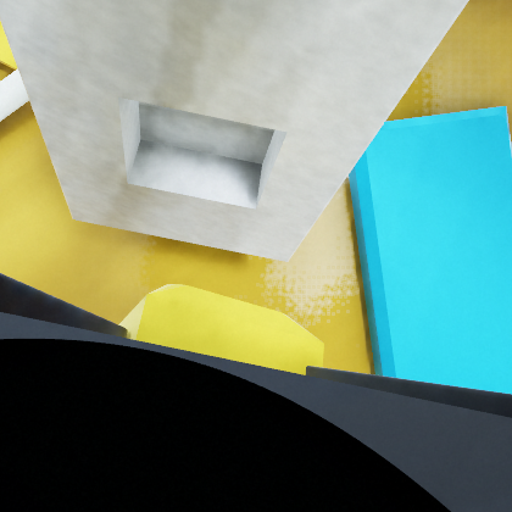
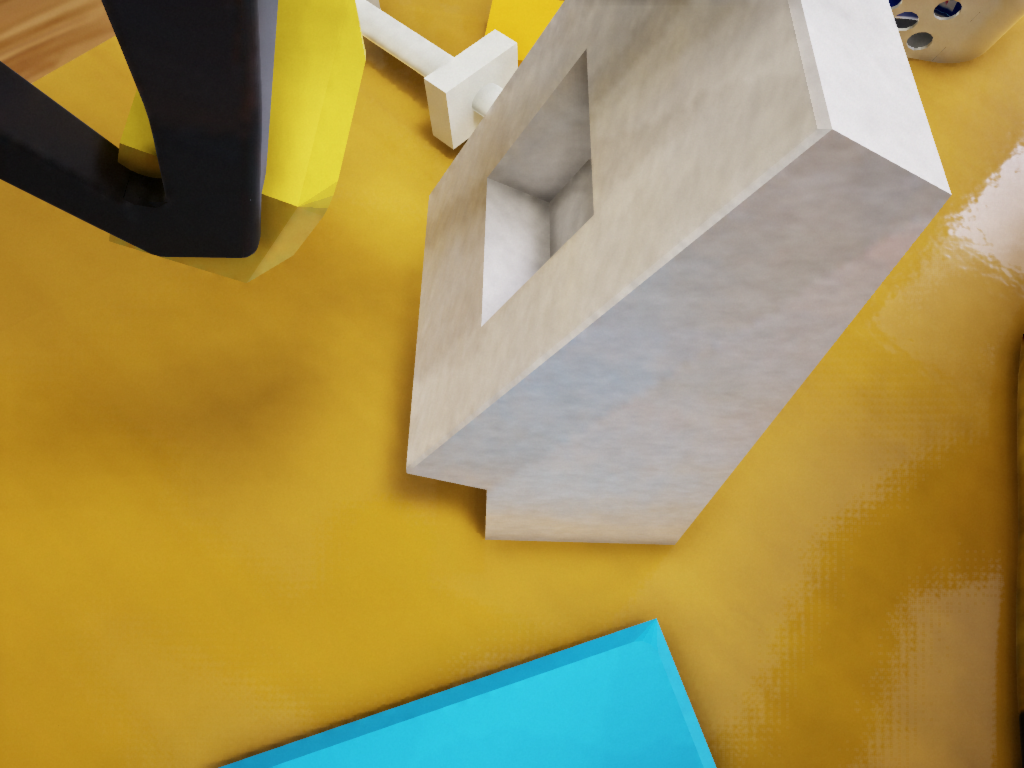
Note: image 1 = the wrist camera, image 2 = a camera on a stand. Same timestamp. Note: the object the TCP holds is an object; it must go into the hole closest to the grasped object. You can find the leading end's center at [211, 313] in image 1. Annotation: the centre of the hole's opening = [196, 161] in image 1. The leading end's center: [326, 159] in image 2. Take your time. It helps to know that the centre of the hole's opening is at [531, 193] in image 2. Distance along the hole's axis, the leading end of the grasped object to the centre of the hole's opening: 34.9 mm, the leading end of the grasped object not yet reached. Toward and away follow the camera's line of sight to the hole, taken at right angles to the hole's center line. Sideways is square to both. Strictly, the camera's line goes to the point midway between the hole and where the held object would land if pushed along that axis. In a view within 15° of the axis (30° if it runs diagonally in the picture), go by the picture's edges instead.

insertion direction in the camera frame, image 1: [0.16, -0.87, 0.46]
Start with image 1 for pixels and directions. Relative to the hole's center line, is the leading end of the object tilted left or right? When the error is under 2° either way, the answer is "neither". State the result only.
neither
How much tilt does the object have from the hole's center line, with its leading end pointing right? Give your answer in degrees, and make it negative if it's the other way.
0
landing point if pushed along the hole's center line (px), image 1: [236, 168]
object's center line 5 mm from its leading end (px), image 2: [291, 145]
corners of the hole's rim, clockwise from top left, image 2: [586, 48], [593, 214], [481, 326], [487, 177]
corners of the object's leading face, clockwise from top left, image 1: [164, 276], [306, 317], [246, 341], [131, 310]
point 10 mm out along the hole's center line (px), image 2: [479, 172]
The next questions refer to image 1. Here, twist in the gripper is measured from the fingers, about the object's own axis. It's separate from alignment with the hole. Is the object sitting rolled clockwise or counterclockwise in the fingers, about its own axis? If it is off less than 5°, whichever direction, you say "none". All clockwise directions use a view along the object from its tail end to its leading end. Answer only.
clockwise
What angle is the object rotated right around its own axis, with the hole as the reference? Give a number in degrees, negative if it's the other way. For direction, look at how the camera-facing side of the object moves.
+14
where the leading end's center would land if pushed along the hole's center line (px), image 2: [532, 236]
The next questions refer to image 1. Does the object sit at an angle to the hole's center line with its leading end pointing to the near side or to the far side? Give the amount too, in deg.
1° to the far side
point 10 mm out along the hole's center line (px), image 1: [188, 198]
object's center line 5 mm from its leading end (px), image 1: [207, 338]
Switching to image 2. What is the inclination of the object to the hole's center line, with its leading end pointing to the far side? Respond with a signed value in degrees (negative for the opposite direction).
0
